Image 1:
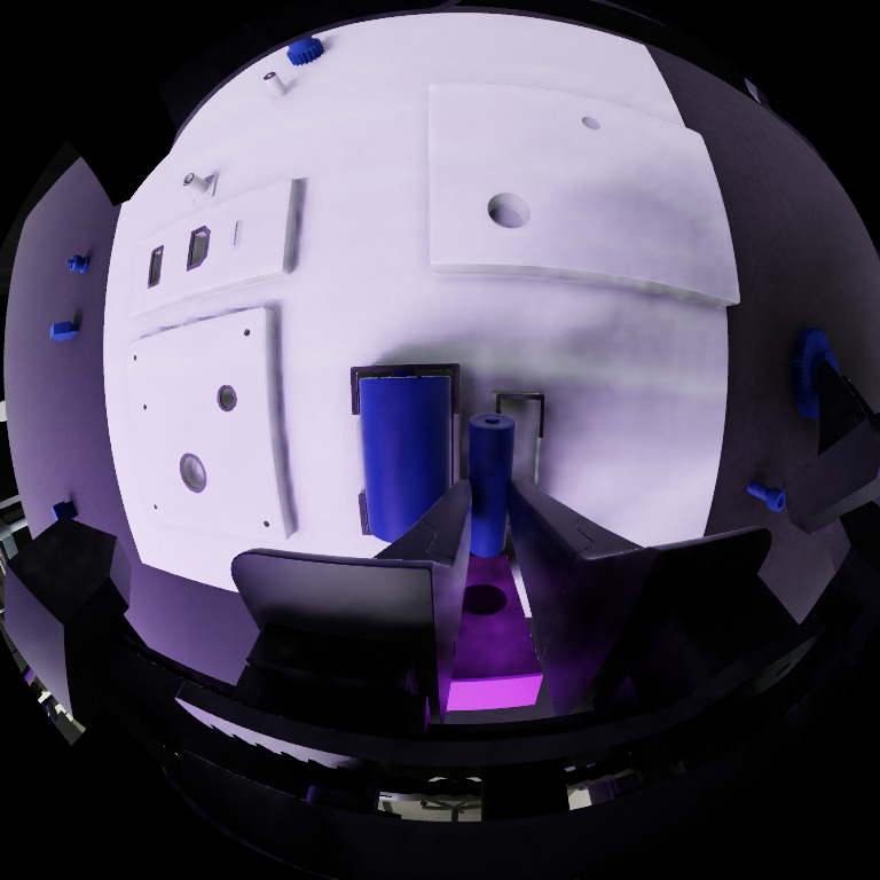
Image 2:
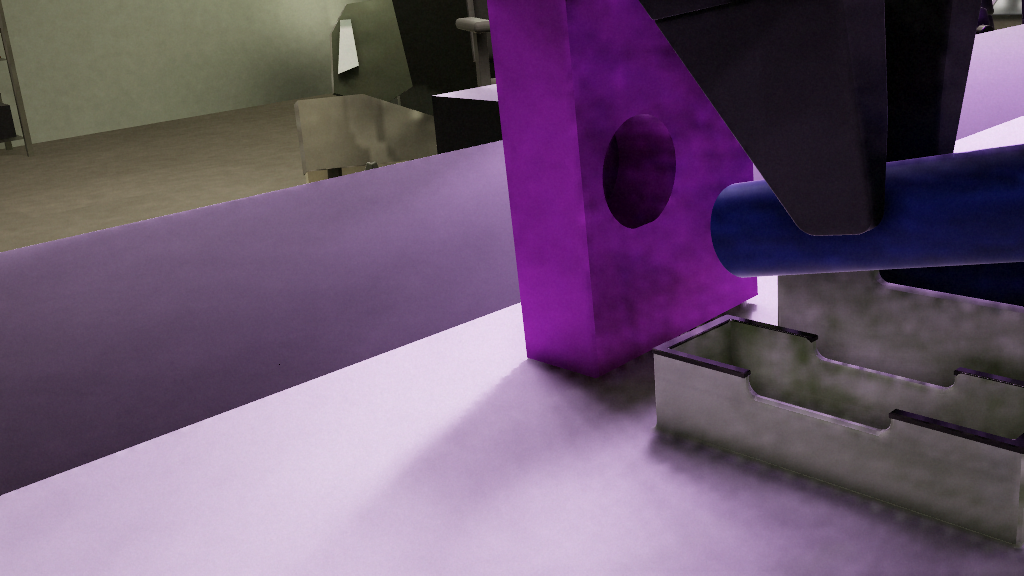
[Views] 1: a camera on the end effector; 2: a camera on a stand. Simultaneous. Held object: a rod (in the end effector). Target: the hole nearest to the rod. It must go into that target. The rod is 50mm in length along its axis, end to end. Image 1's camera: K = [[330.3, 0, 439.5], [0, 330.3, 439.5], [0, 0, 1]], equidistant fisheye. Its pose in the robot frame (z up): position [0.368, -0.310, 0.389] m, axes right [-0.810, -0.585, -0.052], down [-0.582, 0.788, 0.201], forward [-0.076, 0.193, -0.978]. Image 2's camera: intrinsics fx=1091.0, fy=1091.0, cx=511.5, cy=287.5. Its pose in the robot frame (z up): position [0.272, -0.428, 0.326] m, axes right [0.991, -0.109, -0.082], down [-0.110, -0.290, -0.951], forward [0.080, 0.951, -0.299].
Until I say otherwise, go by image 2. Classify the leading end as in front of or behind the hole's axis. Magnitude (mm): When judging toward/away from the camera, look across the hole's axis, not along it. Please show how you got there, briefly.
Image 2: leading end at (737,230), hole at (640,171)
Image 1: leading end at (485,545), hole at (482,598)
Let g be the gap along the axis, d the offset away from image 2's camera, and s the offset downward in image 2
s ≈ 7.4 mm
In image 2 it looks 16.1 mm out along the axis: 0.77 g + 0.64 d - 0.02 s = 16.1
In image 1 it looks 0.2 mm across the axis (right is positive): -0.98 d + 0.2 s = 0.2
Solving: g = 20.0 mm, d = 1.3 mm
Answer: Behind, 1.3 mm

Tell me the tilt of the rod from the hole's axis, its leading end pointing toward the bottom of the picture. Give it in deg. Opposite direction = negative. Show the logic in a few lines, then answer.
Leading end at (737,230)
30 mm back along its center line: (913,213)
If it were straight, that would be at (917,258)
The difference has a component of 44.1 px toward the top of the picture
At about 7.34 px/mm, that's 44.1 / 7.34 = 6.0 mm
Its tail end leans asin(6.0 / 30) = 12° that way, so its leading end points toward the bottom of the picture
Answer: 12

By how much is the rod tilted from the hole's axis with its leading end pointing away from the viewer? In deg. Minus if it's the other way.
4

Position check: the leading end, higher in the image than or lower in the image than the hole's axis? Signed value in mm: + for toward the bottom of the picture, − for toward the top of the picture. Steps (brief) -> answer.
Leading end at (737,230), hole at (640,171)
Gap along the axis ≈ 20.1 mm
Pushed straight in, it lands at (639,215)
Its miss has a component of 43.7 px toward the bottom of the picture
Scale that way ≈ 5.93 px/mm
Offset = 43.7 / 5.93 = 7.4 mm
Answer: 7.4
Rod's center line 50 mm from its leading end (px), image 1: (492,419)
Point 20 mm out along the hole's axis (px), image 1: (484,555)
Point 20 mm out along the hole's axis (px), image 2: (739,183)
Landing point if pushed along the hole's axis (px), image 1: (483,587)

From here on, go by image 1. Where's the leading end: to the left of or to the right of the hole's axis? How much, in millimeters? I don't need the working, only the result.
Right, 0.2 mm
